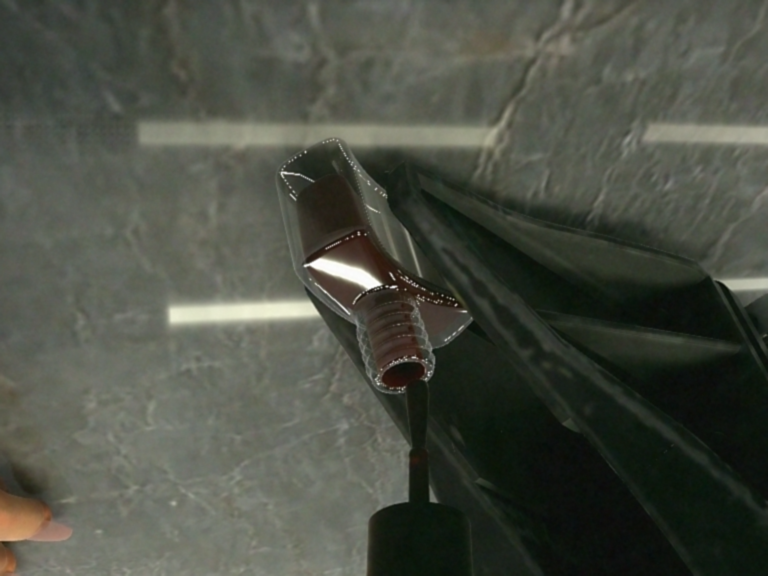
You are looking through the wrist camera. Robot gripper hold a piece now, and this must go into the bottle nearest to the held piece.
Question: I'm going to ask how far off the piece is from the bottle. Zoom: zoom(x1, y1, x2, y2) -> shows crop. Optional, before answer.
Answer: zoom(270, 306, 540, 576)
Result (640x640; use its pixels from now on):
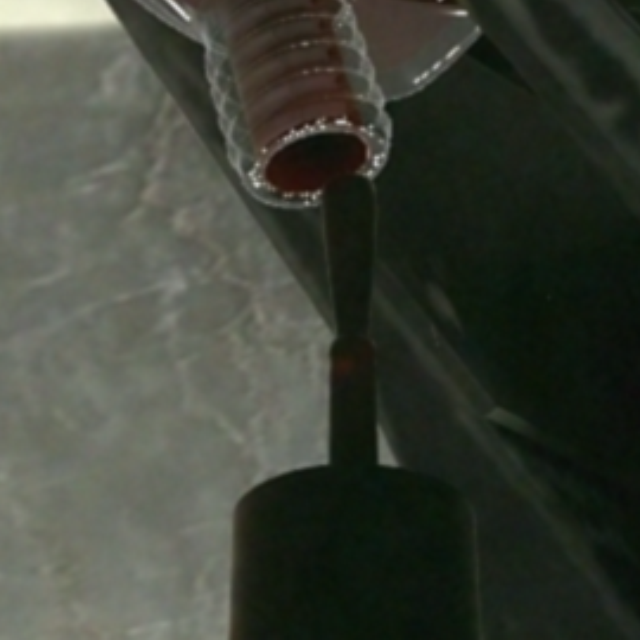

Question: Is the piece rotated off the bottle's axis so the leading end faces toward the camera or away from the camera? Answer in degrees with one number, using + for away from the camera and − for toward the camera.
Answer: 3.1

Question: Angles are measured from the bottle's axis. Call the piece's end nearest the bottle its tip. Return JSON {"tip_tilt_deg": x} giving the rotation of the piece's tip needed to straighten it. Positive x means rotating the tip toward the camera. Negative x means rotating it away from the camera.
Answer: {"tip_tilt_deg": 3.1}

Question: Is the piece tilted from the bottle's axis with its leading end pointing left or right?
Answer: right

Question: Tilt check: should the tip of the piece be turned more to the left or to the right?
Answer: left
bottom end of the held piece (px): (348, 182)
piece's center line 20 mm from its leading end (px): (350, 444)
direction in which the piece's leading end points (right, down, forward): [0.02, -0.76, 0.65]
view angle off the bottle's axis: 57.6°
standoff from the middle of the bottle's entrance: 2 mm
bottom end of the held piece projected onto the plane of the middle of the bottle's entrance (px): (342, 156)
